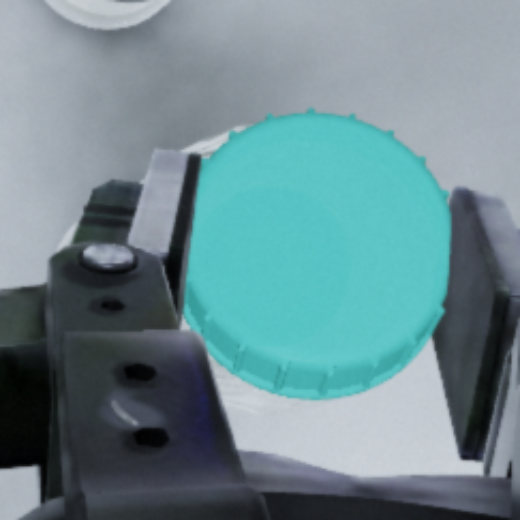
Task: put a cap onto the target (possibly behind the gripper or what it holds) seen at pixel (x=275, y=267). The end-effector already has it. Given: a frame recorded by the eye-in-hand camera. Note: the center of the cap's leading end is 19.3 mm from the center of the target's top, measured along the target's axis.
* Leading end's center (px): (311, 261)
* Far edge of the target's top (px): (410, 254)
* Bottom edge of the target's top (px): (289, 416)
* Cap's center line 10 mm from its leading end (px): (319, 235)
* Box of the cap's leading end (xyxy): [172, 137, 446, 399]
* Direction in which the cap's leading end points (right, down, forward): [-0.14, 0.44, 0.89]
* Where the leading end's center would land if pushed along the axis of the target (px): (272, 265)

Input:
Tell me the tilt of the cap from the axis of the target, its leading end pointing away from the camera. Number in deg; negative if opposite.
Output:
9.9

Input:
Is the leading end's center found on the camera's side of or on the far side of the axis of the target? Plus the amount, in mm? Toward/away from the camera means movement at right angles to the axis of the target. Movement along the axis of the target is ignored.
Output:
0 mm

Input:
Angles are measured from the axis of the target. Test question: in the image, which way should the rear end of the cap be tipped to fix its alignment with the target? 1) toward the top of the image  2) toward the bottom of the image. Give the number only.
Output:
2
